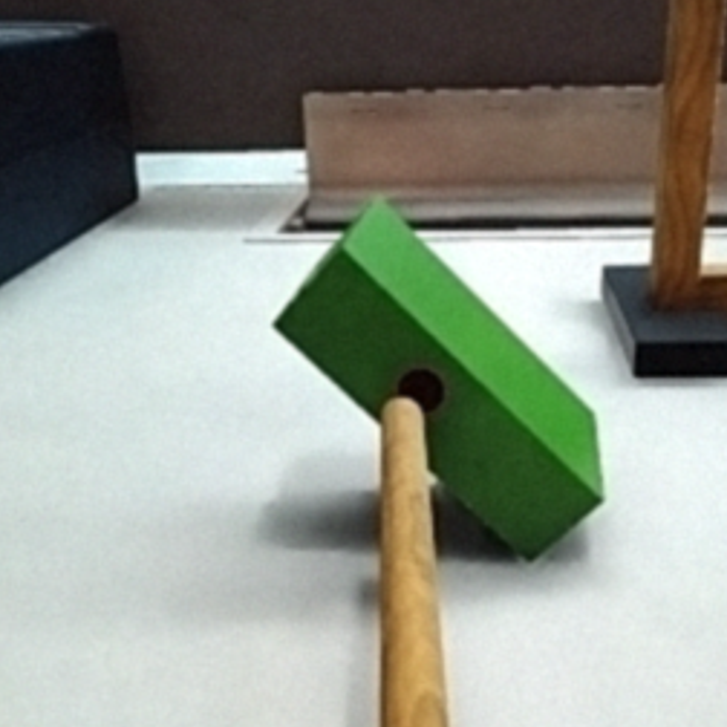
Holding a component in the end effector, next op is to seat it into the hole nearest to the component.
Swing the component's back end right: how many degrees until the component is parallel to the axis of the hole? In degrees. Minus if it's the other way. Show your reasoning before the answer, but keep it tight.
Leading end at (401, 415)
50 mm back along its center line: (406, 531)
If it were straight, that would be at (365, 531)
The difference has a component of 39.0 px right
At about 6.53 px/mm, that's 39.0 / 6.53 = 6.0 mm
Its back end leans asin(6.0 / 50) = 7° that way, so its leading end points left
Final answer: -7
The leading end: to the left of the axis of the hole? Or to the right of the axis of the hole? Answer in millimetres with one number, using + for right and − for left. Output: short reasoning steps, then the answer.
Leading end at (401, 415), hole at (420, 391)
Gap along the axis ≈ 13.9 mm
Pushed straight in, it lands at (409, 390)
Its miss has a component of 11.6 px left
Scale that way ≈ 4.94 px/mm
Offset = 11.6 / 4.94 = 2.3 mm
Final answer: -2.3
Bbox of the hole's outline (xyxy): [397, 368, 444, 413]
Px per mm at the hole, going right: 4.9
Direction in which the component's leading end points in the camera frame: [-0.03, -0.51, 0.86]
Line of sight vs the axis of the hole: 20°
